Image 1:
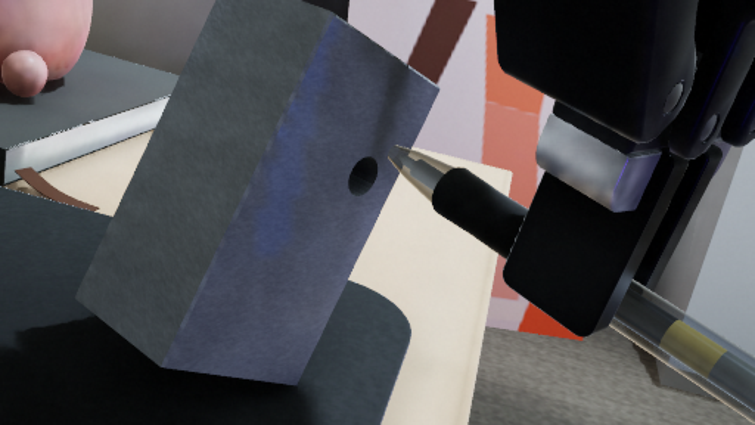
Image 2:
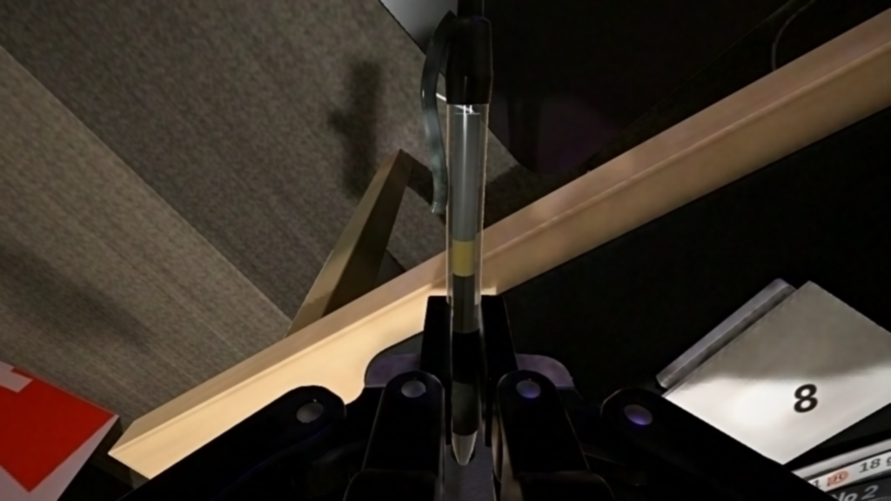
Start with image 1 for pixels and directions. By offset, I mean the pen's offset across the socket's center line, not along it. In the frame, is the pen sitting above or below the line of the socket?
Above
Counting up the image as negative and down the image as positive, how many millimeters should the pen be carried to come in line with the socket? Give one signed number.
+7.9 mm
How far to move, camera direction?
3.0 mm away from the camera.
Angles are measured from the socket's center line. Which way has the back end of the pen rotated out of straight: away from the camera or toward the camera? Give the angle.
Away from the camera, 3°
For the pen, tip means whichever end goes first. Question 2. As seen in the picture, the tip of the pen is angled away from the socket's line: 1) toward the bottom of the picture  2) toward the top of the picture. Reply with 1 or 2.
2
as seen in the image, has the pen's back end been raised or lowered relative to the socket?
it's been lowered.
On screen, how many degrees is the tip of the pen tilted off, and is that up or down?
7°, up
